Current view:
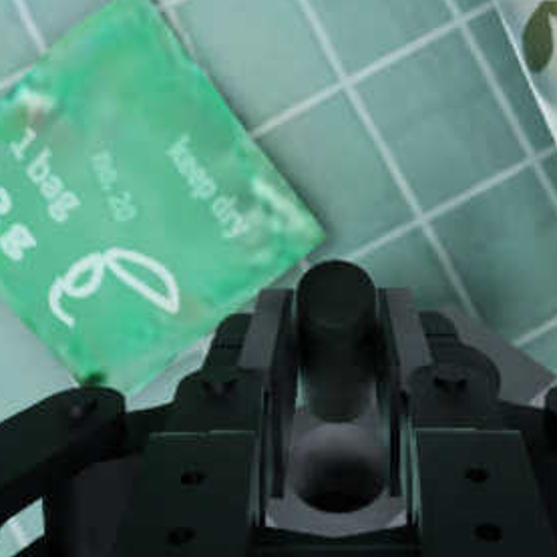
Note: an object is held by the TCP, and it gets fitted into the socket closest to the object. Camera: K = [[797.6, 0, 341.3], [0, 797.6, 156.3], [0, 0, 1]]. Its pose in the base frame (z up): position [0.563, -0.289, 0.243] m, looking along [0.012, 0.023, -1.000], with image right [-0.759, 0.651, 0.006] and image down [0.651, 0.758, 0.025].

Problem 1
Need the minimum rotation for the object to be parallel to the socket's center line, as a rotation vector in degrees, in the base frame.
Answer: [14, -12, 0]
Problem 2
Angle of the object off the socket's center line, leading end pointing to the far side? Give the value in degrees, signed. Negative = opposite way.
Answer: 19
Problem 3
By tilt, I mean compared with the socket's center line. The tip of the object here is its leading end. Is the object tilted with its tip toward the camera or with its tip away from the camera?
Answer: It's tilted 19° with its tip away from the camera.
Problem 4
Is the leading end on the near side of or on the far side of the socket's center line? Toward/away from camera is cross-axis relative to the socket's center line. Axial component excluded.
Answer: Far side
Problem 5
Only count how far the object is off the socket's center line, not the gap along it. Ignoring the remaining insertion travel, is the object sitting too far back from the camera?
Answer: Yes.
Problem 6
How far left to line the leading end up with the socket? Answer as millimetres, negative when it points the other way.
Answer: 0.0
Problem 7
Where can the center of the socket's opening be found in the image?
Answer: (338, 465)
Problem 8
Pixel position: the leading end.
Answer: (337, 385)
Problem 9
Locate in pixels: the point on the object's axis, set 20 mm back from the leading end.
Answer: (336, 346)
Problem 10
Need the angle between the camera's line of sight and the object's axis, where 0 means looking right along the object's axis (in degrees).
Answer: 22
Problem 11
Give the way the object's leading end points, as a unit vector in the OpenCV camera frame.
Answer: [0.00, 0.61, 0.79]
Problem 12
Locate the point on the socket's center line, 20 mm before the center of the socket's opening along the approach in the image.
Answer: (337, 402)
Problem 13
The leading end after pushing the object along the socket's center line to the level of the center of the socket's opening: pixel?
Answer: (337, 425)
